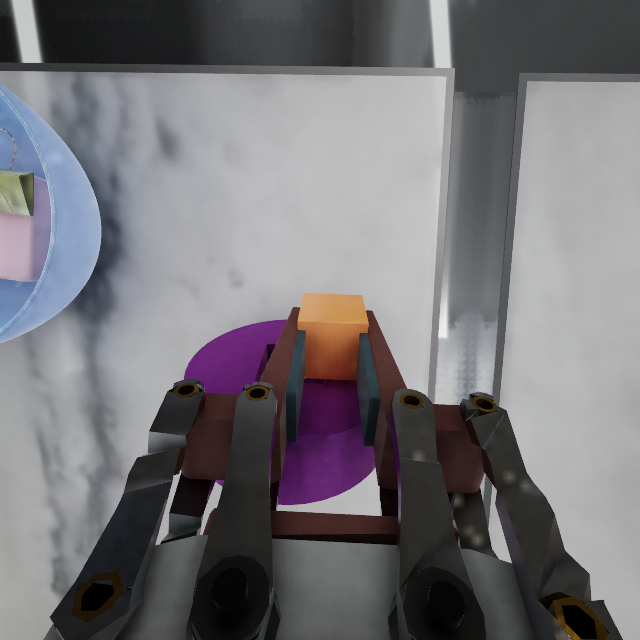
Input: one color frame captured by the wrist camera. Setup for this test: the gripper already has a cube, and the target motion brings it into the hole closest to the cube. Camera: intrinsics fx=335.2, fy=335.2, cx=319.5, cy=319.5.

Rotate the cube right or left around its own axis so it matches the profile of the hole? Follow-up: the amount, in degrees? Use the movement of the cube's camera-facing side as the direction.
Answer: right, 1°
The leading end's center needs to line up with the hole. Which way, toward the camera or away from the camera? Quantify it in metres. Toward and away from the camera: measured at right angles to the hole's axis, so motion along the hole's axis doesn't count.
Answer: away, 0.0013 m
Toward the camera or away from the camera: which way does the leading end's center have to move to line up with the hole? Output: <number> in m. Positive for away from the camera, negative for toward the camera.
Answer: 0.0013
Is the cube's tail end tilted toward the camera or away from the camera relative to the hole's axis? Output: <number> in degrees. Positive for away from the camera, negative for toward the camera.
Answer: -1
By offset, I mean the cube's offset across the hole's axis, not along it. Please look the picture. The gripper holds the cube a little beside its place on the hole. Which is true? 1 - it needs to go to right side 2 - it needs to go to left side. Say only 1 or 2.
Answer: 2
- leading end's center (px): (330, 360)
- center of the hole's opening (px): (293, 362)
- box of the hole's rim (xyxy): [254, 344, 325, 383]
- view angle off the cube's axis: 57°
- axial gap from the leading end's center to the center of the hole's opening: 0.0021 m
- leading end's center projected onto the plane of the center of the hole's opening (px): (330, 364)
